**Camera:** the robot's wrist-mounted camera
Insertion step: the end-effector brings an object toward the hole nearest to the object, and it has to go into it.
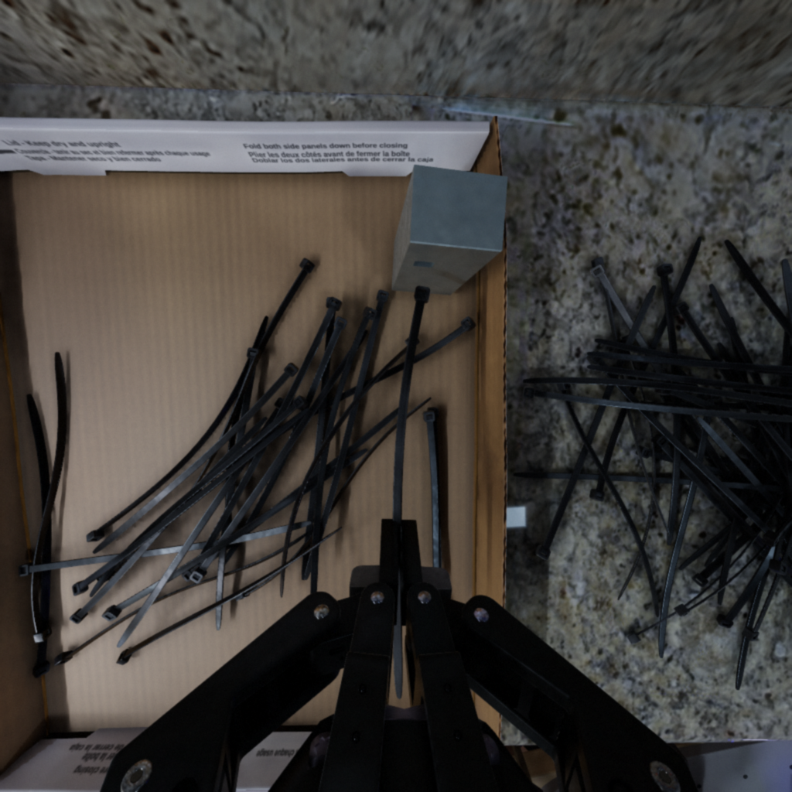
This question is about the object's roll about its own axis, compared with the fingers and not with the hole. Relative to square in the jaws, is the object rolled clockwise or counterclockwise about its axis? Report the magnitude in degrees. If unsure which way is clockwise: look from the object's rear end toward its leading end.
Can't tell exactly from this view: probably between 3.0 deg counterclockwise and 33.0 deg counterclockwise. A closer look or another angle would help.

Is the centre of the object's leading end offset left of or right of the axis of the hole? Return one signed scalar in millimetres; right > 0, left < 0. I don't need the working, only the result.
0.3

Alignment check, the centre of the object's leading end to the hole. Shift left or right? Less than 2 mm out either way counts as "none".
none

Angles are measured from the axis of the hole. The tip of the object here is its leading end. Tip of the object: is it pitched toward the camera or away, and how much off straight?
Away, 6.9°

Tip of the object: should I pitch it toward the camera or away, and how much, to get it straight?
Toward, 6.9°

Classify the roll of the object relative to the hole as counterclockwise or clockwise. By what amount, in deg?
Can't tell exactly from this view: somewhere between 9.0 deg counterclockwise and 39.0 deg counterclockwise. I'd look again from closer, or from another side.

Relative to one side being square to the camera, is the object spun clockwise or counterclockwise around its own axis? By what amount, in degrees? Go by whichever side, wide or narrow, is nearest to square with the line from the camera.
Can't tell exactly from this view: somewhere between 4.0 deg clockwise and 26.0 deg counterclockwise. I'd look again from closer, or from another side.
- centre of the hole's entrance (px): (423, 264)
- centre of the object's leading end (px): (423, 286)
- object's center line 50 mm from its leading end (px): (417, 384)
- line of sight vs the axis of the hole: 71.0 deg
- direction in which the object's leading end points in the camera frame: [0.06, -1.00, 0.05]

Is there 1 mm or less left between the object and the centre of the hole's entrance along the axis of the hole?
no
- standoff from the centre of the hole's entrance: 11.3 mm
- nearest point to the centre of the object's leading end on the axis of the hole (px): (422, 286)
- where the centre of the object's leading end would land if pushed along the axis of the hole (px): (424, 264)
